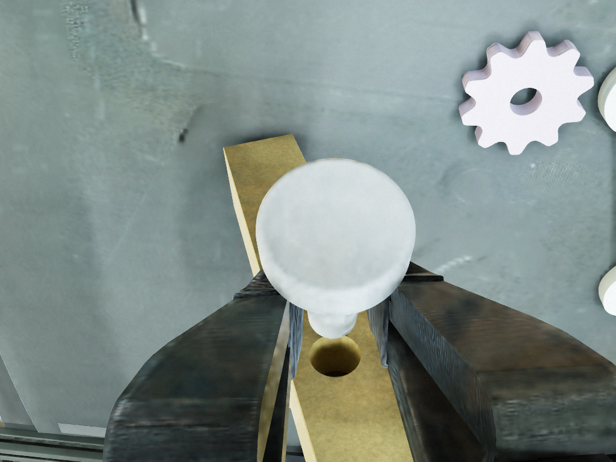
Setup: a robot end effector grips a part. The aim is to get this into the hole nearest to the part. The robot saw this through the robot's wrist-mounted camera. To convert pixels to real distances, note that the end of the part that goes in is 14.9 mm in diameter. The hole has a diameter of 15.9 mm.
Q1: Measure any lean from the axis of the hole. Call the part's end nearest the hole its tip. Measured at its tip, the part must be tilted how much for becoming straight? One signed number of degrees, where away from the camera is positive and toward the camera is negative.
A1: -20.5°
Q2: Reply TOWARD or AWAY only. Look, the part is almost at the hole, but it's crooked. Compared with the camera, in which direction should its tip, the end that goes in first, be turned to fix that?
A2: TOWARD
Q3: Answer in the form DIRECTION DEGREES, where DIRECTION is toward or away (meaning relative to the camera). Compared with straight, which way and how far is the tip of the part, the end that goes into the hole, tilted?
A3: away 20.5
